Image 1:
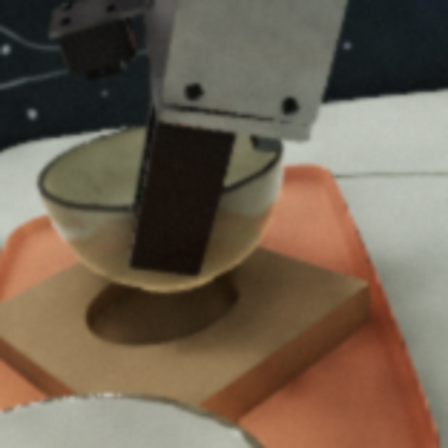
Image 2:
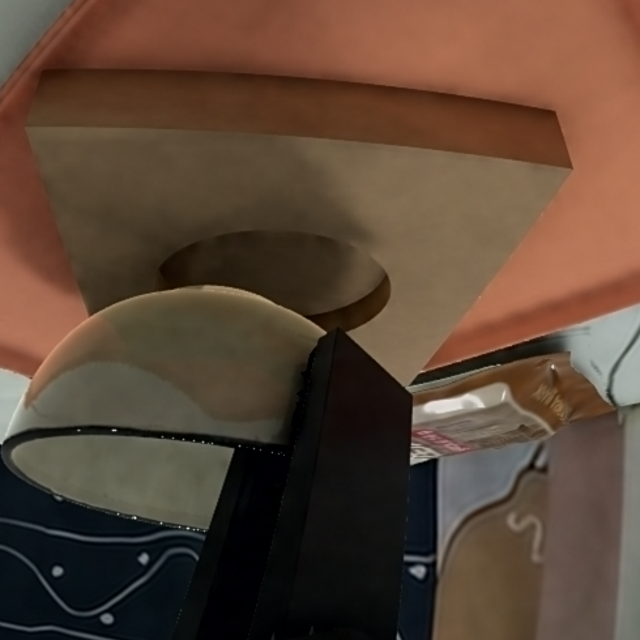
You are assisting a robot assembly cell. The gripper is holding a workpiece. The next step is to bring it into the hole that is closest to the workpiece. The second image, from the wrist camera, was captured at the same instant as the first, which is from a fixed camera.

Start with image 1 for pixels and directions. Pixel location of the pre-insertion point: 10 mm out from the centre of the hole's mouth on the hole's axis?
[157, 282]

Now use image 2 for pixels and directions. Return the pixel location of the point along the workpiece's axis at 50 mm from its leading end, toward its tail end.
[200, 472]

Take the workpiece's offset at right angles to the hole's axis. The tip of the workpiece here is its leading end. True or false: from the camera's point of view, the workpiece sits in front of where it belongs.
False

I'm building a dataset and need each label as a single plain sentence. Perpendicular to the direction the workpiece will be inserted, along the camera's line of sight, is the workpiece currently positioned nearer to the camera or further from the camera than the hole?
It is positioned further from the camera.

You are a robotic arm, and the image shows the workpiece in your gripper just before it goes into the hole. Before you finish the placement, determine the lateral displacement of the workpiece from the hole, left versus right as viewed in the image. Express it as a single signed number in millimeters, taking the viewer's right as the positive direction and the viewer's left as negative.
-16.2 mm

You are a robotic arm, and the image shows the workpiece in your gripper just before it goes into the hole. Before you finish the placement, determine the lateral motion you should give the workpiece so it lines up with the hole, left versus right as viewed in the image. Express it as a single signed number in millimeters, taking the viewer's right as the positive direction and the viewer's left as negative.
+16.2 mm

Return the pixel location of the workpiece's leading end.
[220, 321]

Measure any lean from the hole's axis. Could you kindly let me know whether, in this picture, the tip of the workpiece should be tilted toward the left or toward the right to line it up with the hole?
The tip should be tilted toward the left.

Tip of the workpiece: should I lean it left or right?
Left.

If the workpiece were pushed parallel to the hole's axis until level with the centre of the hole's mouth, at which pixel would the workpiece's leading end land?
[221, 301]

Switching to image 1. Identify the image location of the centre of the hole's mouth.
[162, 300]

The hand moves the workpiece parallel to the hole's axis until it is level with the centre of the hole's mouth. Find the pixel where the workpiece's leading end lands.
[179, 281]

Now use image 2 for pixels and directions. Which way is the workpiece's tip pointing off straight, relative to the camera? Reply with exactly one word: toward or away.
away

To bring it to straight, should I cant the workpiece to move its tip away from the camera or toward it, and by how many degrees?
Tip toward the camera, 3°

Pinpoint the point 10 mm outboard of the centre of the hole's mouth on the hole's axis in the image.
[271, 323]

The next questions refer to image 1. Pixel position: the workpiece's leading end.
[176, 268]

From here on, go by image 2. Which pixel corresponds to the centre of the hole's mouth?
[271, 295]

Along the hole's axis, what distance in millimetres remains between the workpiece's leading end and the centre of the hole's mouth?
7.4 mm

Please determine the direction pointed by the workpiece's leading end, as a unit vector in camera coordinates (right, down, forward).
[0.11, -0.89, 0.45]

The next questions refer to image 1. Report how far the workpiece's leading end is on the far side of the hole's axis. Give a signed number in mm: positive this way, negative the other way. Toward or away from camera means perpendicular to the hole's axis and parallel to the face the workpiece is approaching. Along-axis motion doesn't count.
13.7

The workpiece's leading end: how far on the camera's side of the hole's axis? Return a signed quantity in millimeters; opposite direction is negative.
-13.7
